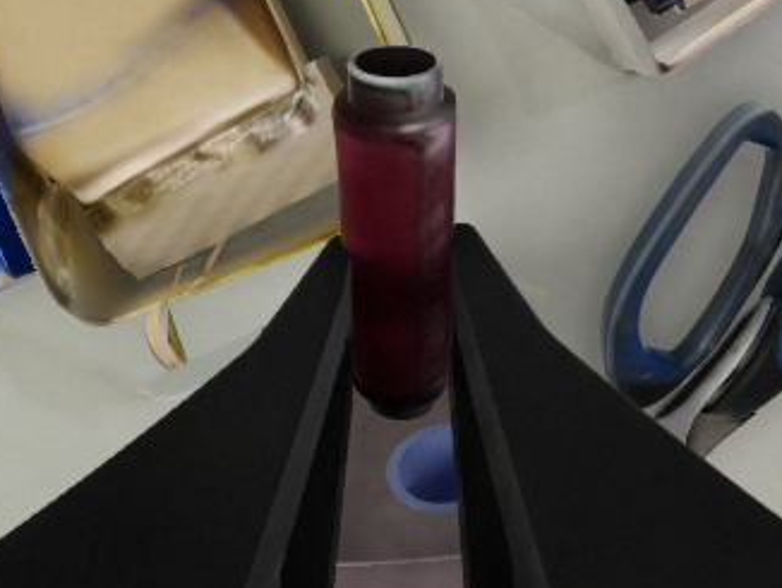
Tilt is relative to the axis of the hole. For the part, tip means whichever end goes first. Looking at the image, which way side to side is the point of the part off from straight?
Left
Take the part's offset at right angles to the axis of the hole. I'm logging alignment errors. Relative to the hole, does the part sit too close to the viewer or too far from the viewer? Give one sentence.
It sits too close to the viewer.
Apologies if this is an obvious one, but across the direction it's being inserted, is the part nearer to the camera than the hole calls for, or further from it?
nearer
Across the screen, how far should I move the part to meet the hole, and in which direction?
3.9 mm to the right
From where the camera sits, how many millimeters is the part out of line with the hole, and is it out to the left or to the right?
3.9 mm, to the left
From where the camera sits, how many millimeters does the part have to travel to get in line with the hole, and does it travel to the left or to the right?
3.9 mm, to the right
